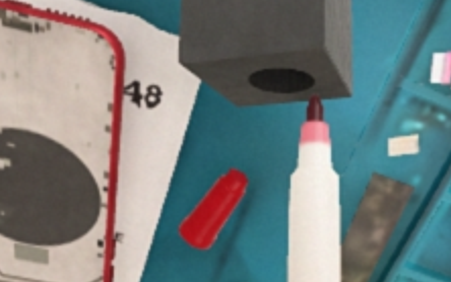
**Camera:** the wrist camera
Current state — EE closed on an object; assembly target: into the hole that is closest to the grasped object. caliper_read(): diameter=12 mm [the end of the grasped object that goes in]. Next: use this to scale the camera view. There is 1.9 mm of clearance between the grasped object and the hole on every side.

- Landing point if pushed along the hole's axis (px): [315, 91]
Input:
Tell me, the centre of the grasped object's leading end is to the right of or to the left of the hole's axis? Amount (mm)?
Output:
Right, 8 mm
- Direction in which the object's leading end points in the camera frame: [0.00, -0.98, 0.22]
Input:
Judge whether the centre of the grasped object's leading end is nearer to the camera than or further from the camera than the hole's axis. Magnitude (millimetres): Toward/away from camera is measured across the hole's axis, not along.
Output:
Further, 6 mm
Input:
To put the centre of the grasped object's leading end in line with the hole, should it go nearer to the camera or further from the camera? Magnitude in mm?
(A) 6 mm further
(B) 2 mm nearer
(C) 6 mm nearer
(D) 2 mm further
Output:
C
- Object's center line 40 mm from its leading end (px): [314, 252]
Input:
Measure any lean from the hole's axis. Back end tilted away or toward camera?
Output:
toward
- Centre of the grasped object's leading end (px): [315, 94]
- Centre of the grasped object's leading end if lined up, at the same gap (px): [281, 84]
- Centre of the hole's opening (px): [281, 81]
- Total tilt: 4 deg
